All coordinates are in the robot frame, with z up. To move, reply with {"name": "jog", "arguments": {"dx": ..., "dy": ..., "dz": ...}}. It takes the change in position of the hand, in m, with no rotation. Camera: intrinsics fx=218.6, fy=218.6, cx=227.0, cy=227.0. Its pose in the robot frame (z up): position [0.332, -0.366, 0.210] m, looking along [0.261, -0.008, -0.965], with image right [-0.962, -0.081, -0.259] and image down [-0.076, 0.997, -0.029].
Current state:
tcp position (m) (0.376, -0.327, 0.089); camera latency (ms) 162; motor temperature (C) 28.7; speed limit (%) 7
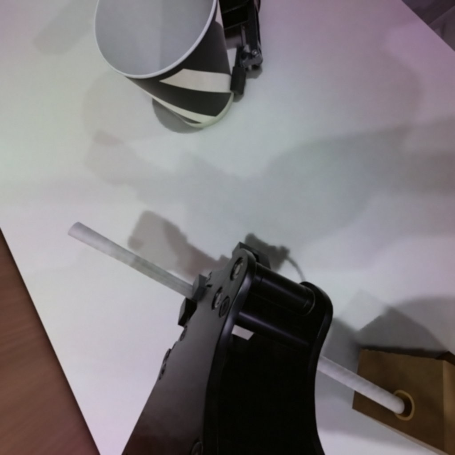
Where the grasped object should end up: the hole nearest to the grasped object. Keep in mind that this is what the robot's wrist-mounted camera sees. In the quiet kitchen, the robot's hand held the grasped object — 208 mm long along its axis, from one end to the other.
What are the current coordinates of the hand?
(0.376, -0.327, 0.089)
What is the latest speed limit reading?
7%
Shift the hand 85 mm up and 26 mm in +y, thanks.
{"name": "jog", "arguments": {"dx": 0.000, "dy": 0.026, "dz": 0.085}}
